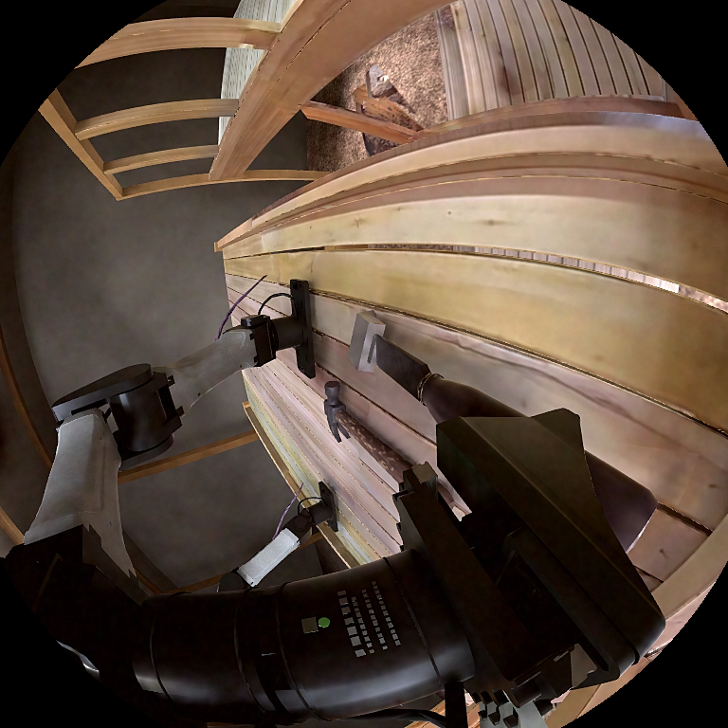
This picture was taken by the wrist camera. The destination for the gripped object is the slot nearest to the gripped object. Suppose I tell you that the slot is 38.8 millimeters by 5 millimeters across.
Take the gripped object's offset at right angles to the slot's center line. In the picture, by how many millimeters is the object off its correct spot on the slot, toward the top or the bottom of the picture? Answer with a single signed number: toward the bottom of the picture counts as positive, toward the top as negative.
-5.2 mm
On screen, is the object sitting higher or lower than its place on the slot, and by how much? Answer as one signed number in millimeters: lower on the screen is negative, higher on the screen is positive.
+5.2 mm
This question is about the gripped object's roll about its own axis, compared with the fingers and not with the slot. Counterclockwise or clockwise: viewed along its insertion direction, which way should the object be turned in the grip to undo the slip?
It should be turned counterclockwise in the grip.
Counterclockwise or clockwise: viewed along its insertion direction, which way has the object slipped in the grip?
It has slipped clockwise in the grip.
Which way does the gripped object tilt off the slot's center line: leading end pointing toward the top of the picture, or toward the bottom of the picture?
down
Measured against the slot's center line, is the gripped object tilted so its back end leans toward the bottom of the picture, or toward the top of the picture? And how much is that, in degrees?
4 degrees up
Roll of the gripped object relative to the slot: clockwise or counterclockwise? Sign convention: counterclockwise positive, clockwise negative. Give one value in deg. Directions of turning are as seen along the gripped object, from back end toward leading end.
15
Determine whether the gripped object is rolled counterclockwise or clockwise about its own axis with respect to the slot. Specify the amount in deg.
15 degrees counterclockwise
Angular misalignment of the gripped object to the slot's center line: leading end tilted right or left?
left
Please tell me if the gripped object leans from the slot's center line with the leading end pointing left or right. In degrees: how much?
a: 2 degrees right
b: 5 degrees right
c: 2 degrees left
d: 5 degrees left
c
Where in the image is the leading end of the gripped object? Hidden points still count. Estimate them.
(376, 349)
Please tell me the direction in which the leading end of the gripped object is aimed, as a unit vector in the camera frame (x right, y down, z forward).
[-0.33, -0.31, 0.89]
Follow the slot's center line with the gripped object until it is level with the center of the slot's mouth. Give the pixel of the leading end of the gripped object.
(371, 344)
